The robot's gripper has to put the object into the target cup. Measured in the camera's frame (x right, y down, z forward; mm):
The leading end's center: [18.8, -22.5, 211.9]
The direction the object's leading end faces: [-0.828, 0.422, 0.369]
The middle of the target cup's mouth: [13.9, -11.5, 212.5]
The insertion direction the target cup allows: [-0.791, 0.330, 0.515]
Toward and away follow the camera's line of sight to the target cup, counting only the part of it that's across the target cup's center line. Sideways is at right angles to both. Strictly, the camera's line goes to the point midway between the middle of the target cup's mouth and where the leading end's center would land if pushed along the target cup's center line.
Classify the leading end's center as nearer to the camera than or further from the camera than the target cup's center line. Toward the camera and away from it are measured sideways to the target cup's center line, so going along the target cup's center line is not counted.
Further
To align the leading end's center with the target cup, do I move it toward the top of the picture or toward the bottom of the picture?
Down
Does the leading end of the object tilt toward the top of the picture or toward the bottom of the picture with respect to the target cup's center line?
Down
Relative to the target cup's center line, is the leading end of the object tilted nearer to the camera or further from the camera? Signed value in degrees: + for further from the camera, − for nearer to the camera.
-9
